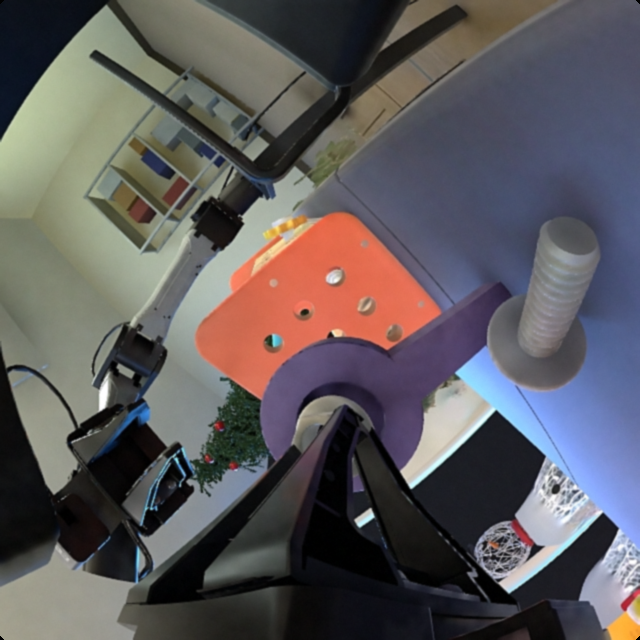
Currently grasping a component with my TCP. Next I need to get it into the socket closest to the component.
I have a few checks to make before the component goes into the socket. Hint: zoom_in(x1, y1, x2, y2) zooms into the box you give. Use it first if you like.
zoom_in(240, 330, 420, 510)
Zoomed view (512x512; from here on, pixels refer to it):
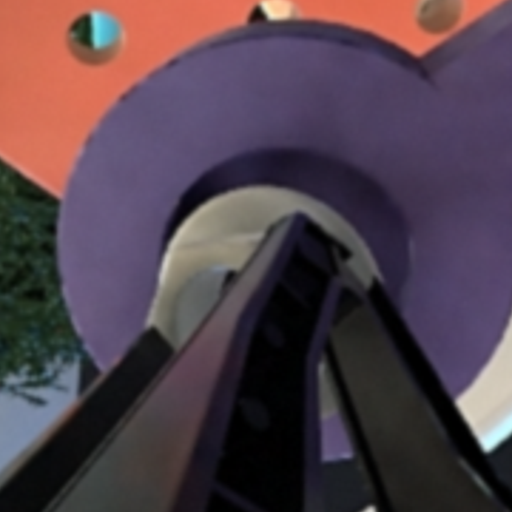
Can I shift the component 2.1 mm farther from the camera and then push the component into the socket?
No. That move goes the wrong way. Tilt the component's tail end 24° right and 6° farther from the camera, pivoting on its leading end. Shift the component 2.1 mm closer to the camera. Then slide it straight in.
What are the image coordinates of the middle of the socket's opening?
[285, 269]
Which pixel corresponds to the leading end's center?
[271, 307]
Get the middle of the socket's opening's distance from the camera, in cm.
12.8 cm
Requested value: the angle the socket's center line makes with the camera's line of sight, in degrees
22°
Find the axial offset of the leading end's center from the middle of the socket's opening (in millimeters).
9.2 mm
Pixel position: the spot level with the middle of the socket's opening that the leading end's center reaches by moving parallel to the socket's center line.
[277, 281]
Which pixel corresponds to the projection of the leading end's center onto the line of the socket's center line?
[280, 294]
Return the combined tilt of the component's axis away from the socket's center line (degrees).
24°
